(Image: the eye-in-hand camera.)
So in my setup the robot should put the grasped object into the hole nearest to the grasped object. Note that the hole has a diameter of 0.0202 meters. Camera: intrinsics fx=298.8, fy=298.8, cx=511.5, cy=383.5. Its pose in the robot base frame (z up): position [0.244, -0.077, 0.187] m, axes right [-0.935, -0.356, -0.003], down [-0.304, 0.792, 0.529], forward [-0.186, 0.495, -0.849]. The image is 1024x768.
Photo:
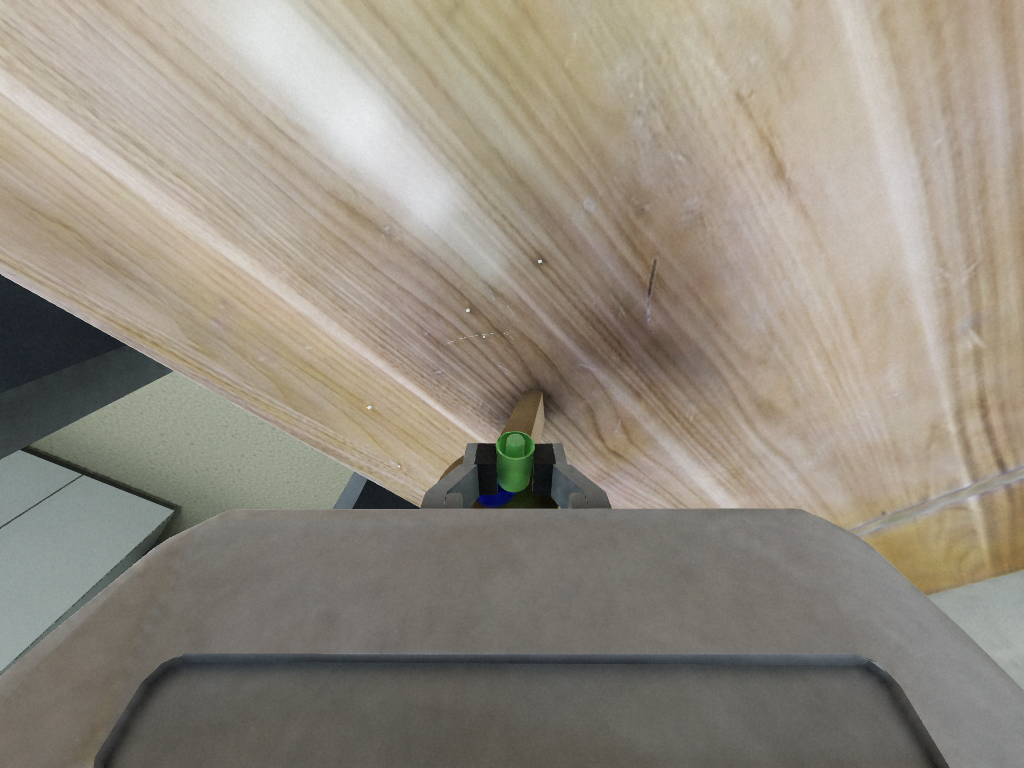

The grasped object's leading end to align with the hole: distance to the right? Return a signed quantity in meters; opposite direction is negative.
-0.010
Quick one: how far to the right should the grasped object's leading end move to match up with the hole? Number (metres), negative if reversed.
-0.010
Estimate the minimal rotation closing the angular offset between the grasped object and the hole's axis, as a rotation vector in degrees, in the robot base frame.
[3, 2, 9]
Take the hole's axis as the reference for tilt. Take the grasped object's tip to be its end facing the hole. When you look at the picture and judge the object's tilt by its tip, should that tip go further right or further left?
The tip should go further right.
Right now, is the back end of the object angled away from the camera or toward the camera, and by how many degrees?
Toward the camera, 5 degrees
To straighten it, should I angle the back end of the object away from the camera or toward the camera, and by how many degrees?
Away from the camera, 5 degrees
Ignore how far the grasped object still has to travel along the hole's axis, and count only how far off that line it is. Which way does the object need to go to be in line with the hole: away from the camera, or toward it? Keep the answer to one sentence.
It needs to go away from the camera.
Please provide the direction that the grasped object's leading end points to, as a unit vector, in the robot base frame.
[-0.33, 0.94, -0.06]
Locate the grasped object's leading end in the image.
[513, 478]
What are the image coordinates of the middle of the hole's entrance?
[495, 487]
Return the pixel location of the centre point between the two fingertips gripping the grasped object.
[514, 452]
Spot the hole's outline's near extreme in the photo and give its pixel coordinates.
[498, 504]
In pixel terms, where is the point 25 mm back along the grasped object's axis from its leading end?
[515, 442]
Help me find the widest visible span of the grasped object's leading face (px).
32 px
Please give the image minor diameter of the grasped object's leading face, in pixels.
27 px
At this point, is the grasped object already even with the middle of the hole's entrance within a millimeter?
No
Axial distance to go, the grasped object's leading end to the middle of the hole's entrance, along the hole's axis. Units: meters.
0.006 m
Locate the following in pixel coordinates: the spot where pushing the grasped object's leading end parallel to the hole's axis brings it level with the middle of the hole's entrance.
[515, 487]
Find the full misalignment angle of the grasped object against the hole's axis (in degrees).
10 deg
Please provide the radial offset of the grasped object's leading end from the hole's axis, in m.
0.010 m
